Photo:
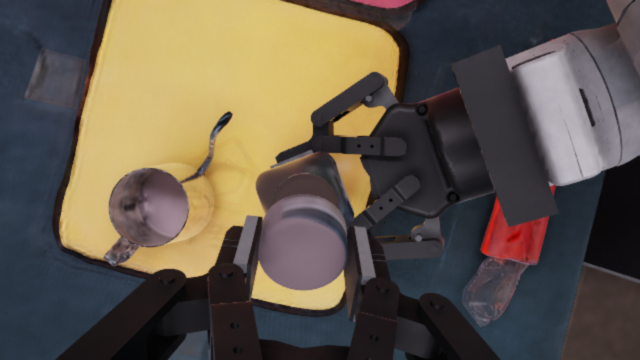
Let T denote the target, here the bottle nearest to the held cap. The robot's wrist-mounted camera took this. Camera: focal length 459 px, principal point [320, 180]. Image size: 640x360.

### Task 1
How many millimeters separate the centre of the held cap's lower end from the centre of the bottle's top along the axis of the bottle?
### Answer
Hard to tell when looking along the axis: roughly 14 to 38 mm. A side view would help.
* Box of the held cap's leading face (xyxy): [261, 193, 346, 264]
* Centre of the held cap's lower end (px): [304, 230]
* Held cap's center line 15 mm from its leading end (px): [303, 249]
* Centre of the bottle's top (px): [305, 209]
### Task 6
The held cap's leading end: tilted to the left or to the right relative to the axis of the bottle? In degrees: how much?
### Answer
1° right
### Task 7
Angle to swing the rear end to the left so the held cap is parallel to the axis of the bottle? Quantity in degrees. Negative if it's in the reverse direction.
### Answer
-1
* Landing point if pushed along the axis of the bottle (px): [304, 225]
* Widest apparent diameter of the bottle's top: 62 px
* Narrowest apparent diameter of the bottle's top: 61 px
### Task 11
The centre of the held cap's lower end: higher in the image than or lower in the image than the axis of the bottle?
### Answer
Lower
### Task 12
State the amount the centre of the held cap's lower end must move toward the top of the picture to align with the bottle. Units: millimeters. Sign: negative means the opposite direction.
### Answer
+8.2
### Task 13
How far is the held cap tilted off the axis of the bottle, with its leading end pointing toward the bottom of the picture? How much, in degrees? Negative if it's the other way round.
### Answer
-26
